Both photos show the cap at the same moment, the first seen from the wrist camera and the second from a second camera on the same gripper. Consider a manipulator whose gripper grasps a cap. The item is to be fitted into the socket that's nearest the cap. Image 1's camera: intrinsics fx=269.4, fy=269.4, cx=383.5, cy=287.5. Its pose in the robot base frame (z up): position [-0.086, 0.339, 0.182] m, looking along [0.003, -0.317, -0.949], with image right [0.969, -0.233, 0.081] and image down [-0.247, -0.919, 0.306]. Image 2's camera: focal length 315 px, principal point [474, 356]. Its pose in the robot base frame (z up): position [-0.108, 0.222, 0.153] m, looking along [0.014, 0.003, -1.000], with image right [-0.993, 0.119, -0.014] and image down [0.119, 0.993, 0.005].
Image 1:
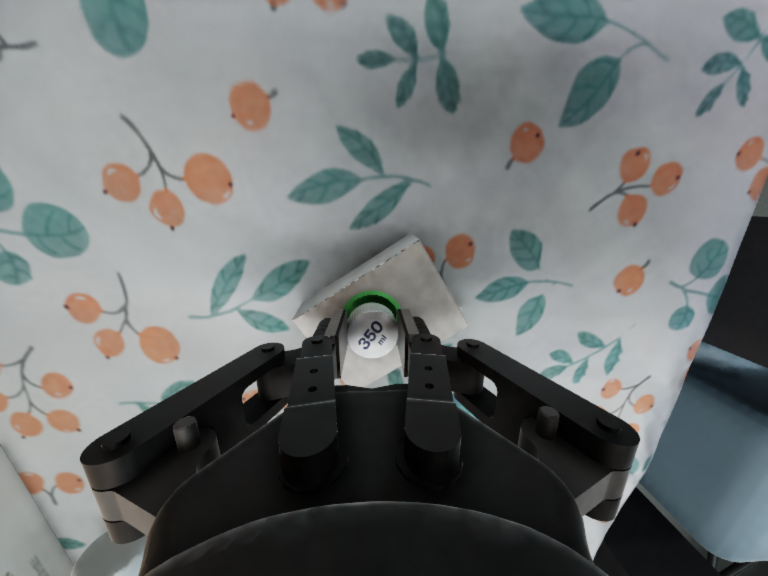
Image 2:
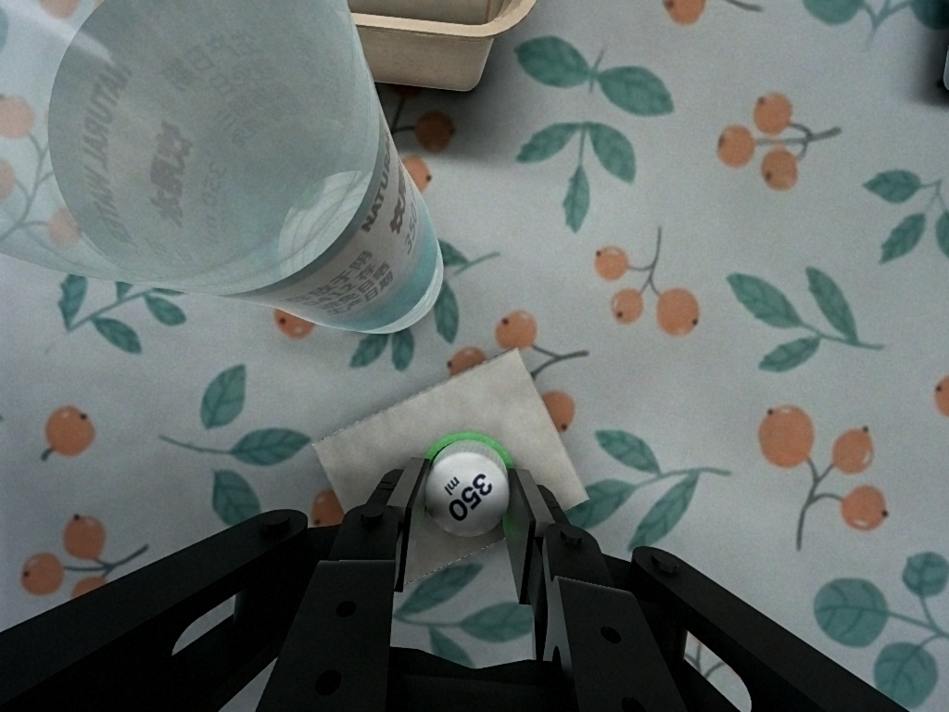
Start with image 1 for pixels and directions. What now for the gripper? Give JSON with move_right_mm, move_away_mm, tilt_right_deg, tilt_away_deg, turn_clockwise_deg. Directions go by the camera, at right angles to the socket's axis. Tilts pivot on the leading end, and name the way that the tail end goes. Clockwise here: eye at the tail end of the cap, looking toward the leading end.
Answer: {"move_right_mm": 0.6, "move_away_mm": -2.5, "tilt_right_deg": -1, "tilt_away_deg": 2, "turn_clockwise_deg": 0}
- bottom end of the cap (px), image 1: [371, 325]
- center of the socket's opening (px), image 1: [372, 319]
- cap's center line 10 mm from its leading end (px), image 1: [372, 332]
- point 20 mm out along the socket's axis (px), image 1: [373, 335]
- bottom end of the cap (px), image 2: [468, 477]
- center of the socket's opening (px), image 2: [467, 481]
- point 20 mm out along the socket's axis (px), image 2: [464, 506]
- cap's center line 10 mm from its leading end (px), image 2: [467, 489]
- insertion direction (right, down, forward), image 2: [0.01, 0.00, 1.00]
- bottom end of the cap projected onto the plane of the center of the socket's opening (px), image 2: [468, 475]
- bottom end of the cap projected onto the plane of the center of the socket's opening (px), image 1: [371, 323]
